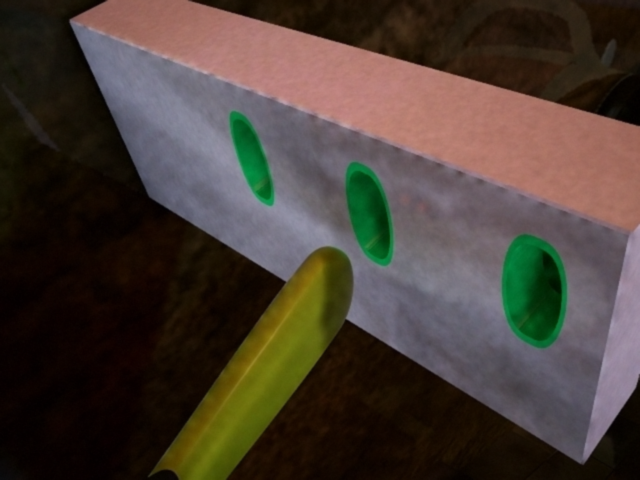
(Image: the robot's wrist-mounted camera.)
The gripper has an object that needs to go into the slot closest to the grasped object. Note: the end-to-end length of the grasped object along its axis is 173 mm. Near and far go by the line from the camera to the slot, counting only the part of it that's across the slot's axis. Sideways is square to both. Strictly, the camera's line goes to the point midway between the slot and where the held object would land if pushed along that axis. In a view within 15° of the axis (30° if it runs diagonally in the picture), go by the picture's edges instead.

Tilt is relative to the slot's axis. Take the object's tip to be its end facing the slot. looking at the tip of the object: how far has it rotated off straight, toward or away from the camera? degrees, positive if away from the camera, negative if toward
+8°

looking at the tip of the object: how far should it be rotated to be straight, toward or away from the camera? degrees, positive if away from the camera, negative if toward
-8°

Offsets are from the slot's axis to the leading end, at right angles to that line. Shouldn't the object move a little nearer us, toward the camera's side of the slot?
Yes

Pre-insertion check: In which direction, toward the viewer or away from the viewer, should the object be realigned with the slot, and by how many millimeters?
Toward the viewer, 6.1 mm

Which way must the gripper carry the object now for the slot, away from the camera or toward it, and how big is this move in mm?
Toward the camera, 6.1 mm.

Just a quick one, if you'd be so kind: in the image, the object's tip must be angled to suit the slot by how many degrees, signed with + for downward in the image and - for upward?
+9°

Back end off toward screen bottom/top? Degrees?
Toward screen bottom, 9°

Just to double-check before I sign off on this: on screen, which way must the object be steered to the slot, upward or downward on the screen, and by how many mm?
Upward, 4.4 mm

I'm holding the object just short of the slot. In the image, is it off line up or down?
down

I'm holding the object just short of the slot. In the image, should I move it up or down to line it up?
up
